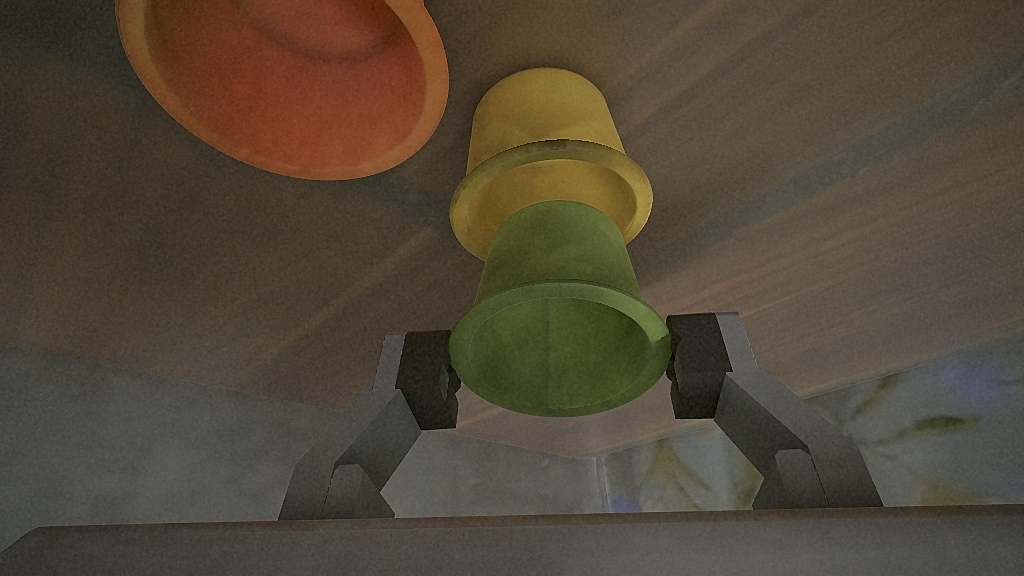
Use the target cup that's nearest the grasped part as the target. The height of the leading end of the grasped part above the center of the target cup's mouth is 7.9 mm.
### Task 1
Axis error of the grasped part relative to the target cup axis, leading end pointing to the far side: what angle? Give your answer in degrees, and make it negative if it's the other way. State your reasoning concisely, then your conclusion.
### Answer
If it were straight, the grasped part would be seen about 56° from end-on
It's seen about 42° from end-on
Its tail end leans 56 - 42 = 14° to the near side, so its leading end points to the far side
=> 14

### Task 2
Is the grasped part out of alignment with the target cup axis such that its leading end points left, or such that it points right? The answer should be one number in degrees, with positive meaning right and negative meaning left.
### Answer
4

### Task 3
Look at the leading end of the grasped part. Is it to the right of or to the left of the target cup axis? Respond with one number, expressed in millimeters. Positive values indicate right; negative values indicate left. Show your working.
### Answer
Leading end at [556, 251], target cup at [551, 221]
Gap along the axis ≈ 7.9 mm
Pushed straight in, it lands at [553, 228]
Its miss has a component of 1.9 px right
Scale that way ≈ 3.59 px/mm
Offset = 1.9 / 3.59 = 0.5 mm
=> 0.5

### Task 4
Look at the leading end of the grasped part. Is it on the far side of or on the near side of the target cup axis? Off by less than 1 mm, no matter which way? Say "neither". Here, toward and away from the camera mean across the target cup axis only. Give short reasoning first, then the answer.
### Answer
Leading end at [556, 251], target cup at [551, 221]
Gap along the axis ≈ 7.9 mm
Pushed straight in, it lands at [553, 228]
Its miss has a component of 7.8 px to the far side
Scale that way ≈ 2.16 px/mm
Offset = 7.8 / 2.16 = 3.6 mm
=> Far side
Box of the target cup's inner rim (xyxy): [466, 161, 636, 266]
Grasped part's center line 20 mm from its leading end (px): [557, 305]
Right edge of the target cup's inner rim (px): [636, 210]
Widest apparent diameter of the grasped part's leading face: 134 px
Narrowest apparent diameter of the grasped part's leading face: 99 px
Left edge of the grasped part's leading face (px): [491, 256]
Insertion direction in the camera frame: [-0.05, -0.86, 0.51]
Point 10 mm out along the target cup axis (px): [554, 250]
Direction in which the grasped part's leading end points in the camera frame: [0.04, -0.71, 0.70]
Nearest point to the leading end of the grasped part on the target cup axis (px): [553, 244]
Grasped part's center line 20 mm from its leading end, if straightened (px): [564, 315]
